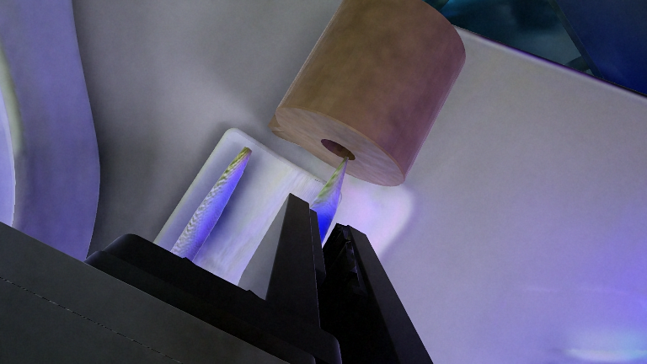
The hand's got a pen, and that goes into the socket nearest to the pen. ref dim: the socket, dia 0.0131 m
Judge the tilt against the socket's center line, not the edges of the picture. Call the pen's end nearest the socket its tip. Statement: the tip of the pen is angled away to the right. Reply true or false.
false
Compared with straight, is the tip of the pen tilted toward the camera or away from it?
The tip is tilted 15° away from the camera.
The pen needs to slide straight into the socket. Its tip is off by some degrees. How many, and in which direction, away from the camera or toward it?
15 degrees, away from the camera.
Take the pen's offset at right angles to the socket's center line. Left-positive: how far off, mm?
-3.9 mm
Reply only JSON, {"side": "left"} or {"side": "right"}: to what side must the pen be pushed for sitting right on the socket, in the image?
{"side": "left"}
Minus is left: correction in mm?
-3.9 mm
